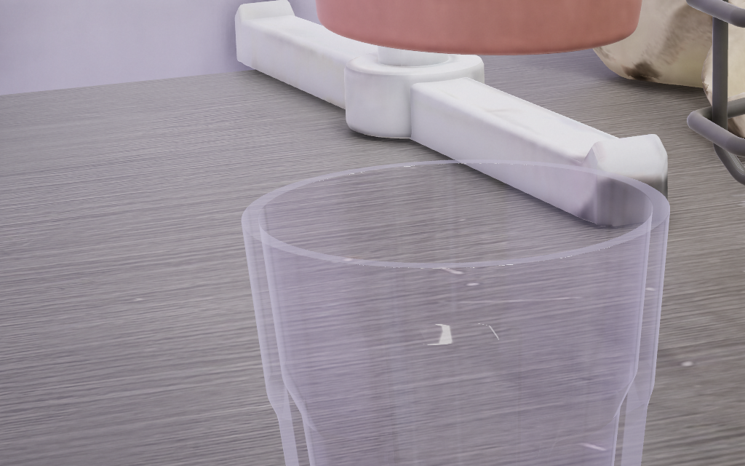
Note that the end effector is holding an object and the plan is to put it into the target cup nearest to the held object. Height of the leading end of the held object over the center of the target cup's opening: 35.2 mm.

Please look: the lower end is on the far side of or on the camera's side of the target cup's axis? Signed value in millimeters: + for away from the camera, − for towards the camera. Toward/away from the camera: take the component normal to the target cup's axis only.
-1.0
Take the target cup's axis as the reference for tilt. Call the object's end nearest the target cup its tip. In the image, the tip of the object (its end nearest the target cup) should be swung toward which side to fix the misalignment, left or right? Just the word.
right
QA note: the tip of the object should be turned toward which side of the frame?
Right
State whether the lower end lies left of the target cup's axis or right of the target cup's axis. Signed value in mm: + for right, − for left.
5.2
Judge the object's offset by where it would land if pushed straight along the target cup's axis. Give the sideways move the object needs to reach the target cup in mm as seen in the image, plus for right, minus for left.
-5.2 mm
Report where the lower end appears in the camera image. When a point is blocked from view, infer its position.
(477, 30)
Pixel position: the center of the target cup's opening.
(454, 208)
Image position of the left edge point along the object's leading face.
(320, 26)
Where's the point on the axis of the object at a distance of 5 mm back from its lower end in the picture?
(477, 4)
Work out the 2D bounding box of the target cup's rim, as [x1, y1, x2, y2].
[260, 163, 652, 262]
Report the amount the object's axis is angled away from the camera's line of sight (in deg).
80
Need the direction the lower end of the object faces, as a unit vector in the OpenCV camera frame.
[-0.02, 0.96, 0.26]
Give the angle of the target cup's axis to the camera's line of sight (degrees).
76
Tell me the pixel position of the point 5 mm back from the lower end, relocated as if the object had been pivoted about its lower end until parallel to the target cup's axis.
(476, 4)
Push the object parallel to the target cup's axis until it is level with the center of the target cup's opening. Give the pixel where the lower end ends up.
(481, 209)
